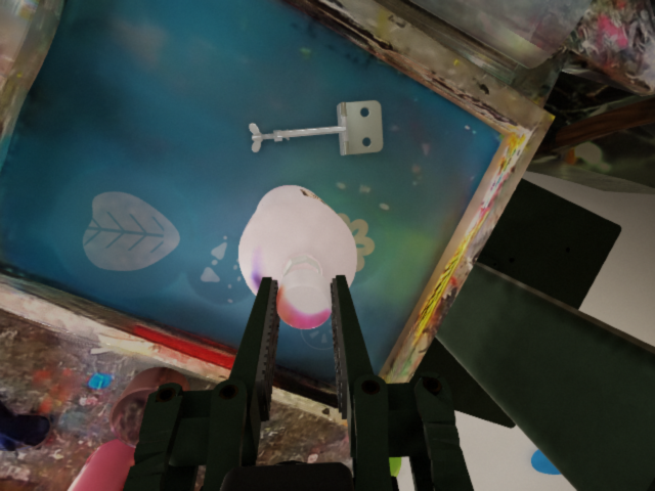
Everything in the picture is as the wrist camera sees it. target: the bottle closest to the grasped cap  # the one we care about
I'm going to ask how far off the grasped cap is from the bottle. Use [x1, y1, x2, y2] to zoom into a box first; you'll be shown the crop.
[250, 240, 360, 350]
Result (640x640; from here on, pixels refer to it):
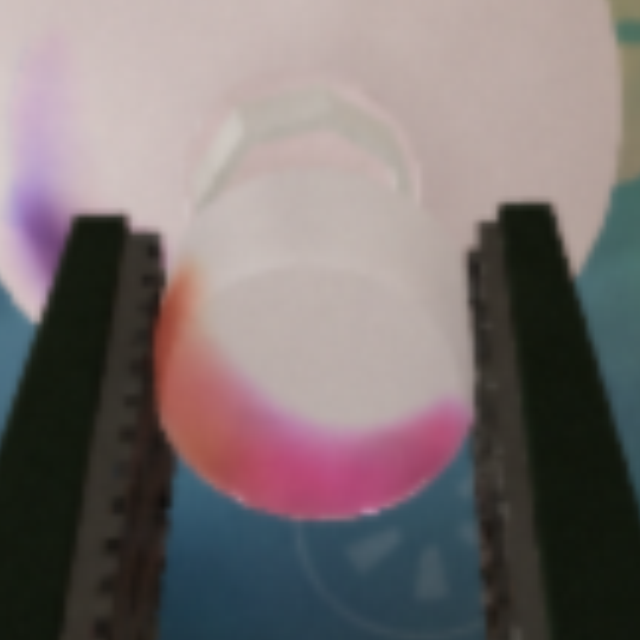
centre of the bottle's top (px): (310, 226)
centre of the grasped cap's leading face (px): (319, 304)
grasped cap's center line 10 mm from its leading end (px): (316, 358)
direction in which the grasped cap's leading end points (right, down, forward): [-0.04, -0.34, 0.94]
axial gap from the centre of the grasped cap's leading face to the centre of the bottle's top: 17.4 mm
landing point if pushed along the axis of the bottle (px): (306, 246)
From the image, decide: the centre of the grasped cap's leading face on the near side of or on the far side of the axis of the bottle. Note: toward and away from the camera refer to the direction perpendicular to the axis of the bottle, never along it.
far side
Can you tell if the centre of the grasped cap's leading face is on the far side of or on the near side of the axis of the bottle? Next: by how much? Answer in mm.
1.9 mm to the far side
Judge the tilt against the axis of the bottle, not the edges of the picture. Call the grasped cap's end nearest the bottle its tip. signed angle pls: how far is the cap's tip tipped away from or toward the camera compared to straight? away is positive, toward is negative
-7°
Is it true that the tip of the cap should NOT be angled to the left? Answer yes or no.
no
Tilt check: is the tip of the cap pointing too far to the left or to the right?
right
